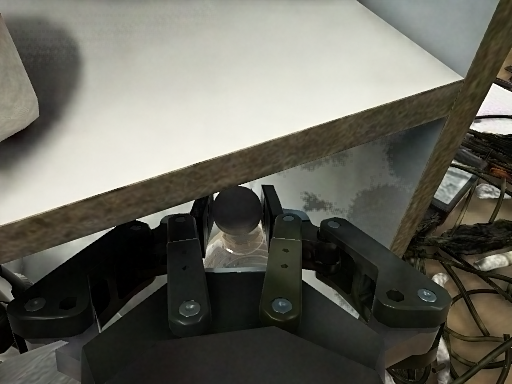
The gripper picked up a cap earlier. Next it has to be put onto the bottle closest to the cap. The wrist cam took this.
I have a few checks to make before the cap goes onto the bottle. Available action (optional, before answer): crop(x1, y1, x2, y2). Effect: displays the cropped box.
crop(190, 160, 290, 260)
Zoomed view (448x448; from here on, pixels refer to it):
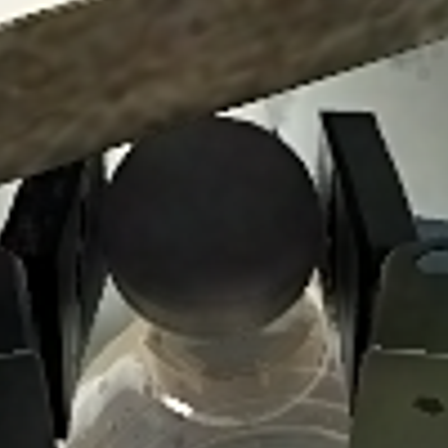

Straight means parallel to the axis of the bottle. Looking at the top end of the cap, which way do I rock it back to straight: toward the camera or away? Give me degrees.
Away from the camera, 14°

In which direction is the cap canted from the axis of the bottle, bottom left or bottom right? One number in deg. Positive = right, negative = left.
-3

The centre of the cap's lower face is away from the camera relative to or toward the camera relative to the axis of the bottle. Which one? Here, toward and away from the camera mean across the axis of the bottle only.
Away

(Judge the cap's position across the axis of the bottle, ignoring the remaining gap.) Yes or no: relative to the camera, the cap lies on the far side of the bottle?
Yes

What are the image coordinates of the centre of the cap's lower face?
[212, 239]

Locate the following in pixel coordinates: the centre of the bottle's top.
[227, 301]

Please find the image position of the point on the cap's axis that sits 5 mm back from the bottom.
[211, 224]

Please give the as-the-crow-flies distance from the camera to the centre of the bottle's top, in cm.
20.2 cm

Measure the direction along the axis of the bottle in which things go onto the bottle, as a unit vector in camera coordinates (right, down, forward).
[0.06, 0.63, 0.78]

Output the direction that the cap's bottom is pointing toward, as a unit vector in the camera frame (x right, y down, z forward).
[-0.03, 0.43, 0.90]

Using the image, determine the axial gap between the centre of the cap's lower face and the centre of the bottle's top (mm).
9.6 mm

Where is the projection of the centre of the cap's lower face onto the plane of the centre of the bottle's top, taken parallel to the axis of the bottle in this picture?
[220, 283]

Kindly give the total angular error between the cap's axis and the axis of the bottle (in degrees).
14°
